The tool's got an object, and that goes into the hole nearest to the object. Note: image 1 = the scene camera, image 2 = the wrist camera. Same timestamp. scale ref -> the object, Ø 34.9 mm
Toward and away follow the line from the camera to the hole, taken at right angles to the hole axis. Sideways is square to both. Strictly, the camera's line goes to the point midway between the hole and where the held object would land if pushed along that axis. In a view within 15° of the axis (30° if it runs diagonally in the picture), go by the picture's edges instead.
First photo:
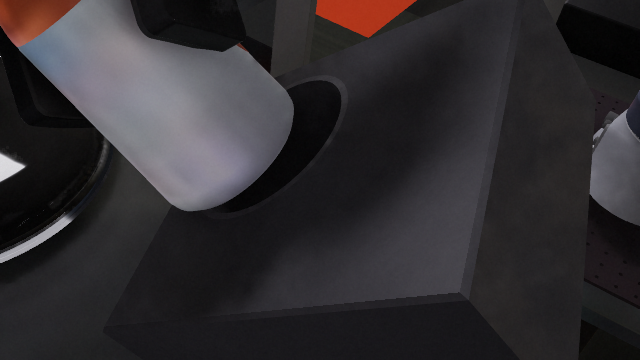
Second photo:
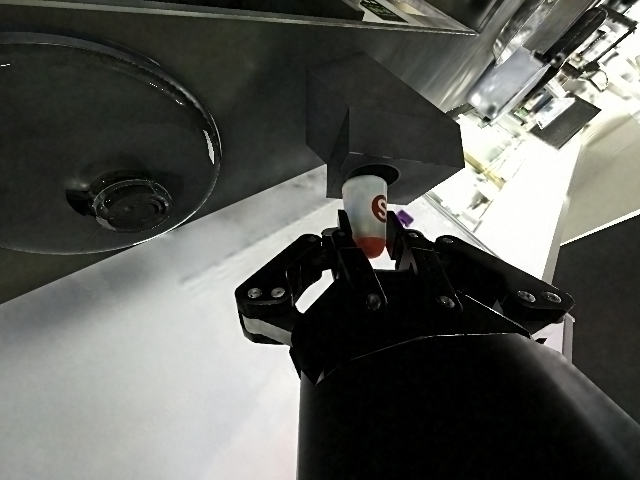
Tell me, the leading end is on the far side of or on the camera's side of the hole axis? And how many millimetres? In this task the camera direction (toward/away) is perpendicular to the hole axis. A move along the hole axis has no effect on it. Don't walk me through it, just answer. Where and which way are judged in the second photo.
Far side, 2.6 mm
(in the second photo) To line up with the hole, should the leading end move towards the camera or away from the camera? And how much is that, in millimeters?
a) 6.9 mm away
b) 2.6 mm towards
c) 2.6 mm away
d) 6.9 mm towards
b
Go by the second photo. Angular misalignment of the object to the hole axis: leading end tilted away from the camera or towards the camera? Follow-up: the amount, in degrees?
Towards, 1 degree
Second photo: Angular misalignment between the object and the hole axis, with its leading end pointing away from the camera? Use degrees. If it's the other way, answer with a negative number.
-1
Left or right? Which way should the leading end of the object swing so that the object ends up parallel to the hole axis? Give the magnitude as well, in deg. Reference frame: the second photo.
Right, 1 degree
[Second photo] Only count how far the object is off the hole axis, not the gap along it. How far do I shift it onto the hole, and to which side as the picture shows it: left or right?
6.4 mm to the right
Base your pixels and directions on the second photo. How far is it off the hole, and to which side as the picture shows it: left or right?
6.4 mm to the left
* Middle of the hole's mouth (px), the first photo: (269, 143)
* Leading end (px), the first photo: (237, 155)
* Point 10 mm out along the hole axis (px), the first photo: (240, 112)
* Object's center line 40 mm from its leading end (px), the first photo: (101, 17)
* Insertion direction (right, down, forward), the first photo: [0.58, 0.63, 0.51]
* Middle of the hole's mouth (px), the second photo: (372, 178)
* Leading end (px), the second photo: (364, 184)
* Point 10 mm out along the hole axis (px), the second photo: (372, 190)
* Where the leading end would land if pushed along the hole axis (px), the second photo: (364, 180)
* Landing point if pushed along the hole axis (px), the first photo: (245, 164)
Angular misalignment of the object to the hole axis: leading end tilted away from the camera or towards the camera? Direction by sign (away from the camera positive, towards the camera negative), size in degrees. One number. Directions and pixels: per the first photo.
1
